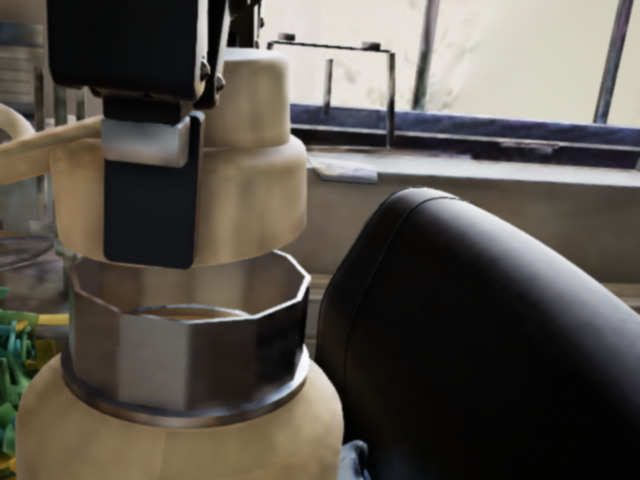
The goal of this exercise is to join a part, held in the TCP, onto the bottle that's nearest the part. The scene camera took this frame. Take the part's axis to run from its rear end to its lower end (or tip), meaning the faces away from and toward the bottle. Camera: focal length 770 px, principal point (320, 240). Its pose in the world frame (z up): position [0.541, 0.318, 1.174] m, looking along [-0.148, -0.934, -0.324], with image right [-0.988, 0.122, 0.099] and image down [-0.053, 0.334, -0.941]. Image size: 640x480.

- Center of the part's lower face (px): (185, 225)
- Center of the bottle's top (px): (192, 271)
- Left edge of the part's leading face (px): (59, 230)
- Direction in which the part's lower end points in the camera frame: [-0.01, 0.95, 0.32]
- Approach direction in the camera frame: [-0.10, 0.94, 0.32]
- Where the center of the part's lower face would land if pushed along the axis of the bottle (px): (184, 243)
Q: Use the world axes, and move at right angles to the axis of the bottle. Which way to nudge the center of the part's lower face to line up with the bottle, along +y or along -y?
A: +y
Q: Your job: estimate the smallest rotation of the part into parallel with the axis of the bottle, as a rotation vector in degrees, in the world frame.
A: [-1, -5, 0]
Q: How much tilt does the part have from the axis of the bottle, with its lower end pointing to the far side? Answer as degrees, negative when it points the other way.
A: -1
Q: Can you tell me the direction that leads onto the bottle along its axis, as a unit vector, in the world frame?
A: [0.00, 0.00, -1.00]
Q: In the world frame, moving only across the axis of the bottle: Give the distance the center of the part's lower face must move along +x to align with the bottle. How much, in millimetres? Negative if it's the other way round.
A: -2.9
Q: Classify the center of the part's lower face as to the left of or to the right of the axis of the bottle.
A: Left
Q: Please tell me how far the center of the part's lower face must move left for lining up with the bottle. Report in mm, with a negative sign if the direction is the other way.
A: -2.5
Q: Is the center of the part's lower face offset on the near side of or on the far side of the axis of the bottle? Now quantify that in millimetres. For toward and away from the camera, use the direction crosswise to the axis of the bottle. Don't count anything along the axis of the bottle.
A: Far side, 21.5 mm
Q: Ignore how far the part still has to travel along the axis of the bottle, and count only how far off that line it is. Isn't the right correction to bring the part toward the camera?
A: Yes
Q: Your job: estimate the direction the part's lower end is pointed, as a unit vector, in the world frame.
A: [-0.09, 0.01, -1.00]
